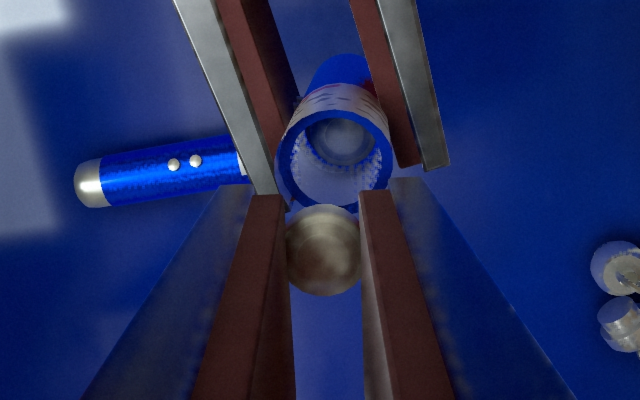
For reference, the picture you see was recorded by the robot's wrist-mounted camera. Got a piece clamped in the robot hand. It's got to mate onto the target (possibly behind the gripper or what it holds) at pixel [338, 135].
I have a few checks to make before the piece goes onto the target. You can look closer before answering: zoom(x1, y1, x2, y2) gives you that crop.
zoom(220, 30, 480, 290)
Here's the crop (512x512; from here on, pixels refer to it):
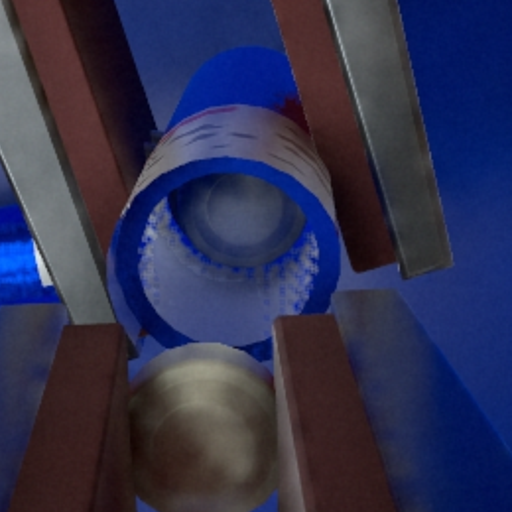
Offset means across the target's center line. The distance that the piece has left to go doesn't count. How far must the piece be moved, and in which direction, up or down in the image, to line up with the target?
6.0 mm up
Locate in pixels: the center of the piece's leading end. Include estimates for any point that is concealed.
(204, 422)
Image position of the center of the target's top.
(233, 208)
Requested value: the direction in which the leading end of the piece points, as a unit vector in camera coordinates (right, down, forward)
[0.01, -0.31, 0.95]
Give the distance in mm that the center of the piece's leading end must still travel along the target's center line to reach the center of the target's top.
Hard to tell from nearly end-on: about 18 to 29 mm. A look from the side would settle it.
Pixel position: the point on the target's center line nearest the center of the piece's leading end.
(204, 312)
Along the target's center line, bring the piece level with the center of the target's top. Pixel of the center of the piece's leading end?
(232, 294)
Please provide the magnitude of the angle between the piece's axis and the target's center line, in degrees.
4.1 deg
